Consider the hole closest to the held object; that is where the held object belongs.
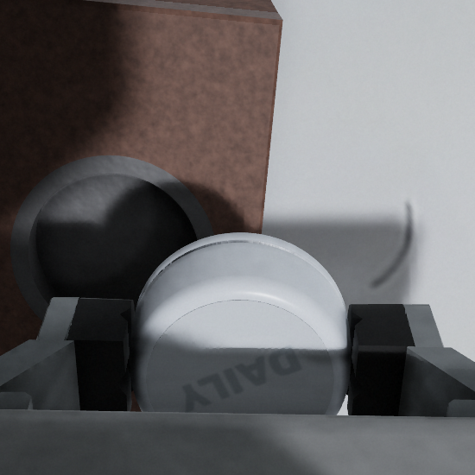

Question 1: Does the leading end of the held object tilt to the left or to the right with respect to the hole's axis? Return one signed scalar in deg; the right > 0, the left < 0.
0.2
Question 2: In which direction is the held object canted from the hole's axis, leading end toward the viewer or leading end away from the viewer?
toward
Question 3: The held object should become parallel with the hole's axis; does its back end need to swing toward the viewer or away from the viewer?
toward
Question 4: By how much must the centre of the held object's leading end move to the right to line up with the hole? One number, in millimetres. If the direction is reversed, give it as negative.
-30
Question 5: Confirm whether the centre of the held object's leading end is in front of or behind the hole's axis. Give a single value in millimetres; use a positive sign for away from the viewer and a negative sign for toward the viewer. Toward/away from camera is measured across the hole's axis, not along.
-17
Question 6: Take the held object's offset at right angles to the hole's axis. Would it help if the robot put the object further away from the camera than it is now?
Yes
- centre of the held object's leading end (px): x=241, y=329
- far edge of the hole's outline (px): x=104, y=335
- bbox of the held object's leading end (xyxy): [134, 231, 347, 416]
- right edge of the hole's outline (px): x=198, y=271
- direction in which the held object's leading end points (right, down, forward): [-0.01, -0.52, 0.86]
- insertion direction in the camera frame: [-0.04, -0.40, 0.91]
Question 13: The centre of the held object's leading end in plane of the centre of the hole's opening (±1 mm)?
no
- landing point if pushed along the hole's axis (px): x=235, y=215
